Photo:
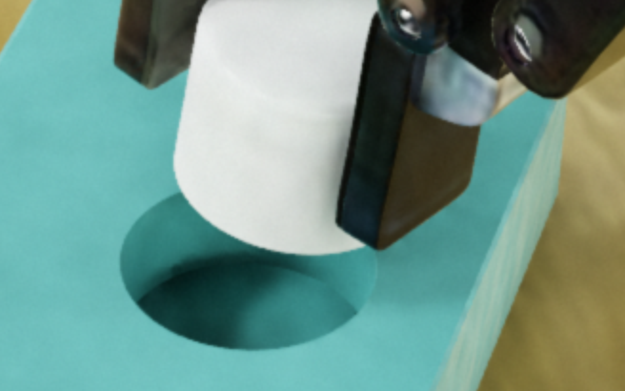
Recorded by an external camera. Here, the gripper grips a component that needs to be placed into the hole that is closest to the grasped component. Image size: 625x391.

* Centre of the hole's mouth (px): (248, 263)
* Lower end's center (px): (294, 173)
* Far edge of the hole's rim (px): (252, 180)
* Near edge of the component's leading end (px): (290, 254)
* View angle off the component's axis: 50°
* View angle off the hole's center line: 49°
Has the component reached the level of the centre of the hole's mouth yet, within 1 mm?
No
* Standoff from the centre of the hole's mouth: 1.06 cm
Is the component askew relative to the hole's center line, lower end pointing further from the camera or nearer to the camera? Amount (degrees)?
1° further
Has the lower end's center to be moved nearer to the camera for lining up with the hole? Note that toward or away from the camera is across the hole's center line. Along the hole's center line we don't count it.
Yes
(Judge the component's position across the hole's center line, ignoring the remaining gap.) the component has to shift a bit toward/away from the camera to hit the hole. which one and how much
toward, 7.5 mm
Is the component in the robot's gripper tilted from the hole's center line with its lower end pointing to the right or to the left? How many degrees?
6° left
